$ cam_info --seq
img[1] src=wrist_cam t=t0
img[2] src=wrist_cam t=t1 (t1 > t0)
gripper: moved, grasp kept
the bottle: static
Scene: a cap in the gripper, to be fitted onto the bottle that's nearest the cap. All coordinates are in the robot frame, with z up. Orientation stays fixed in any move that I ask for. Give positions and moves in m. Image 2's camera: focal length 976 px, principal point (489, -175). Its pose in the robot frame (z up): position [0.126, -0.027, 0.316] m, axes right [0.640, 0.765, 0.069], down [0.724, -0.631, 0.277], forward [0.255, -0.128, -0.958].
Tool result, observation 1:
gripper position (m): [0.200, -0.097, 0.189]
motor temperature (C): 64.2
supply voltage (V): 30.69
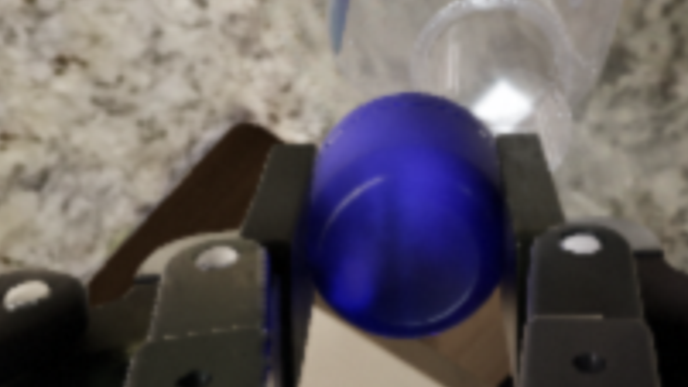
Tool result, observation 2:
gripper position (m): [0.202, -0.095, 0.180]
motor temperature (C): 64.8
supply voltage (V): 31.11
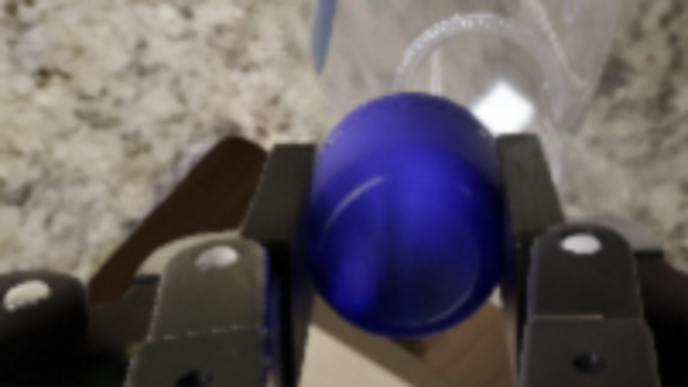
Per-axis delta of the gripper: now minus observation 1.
[0.002, 0.002, -0.009]
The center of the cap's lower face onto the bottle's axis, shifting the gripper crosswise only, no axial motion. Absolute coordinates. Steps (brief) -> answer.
Now at [0.202, -0.095, 0.180]
Move by [0.009, 0.009, 0.000]
x: 0.202 + 0.009 = 0.211
y: -0.095 + 0.009 = -0.086
z: 0.180 + 0.000 = 0.180
So: [0.211, -0.086, 0.180]
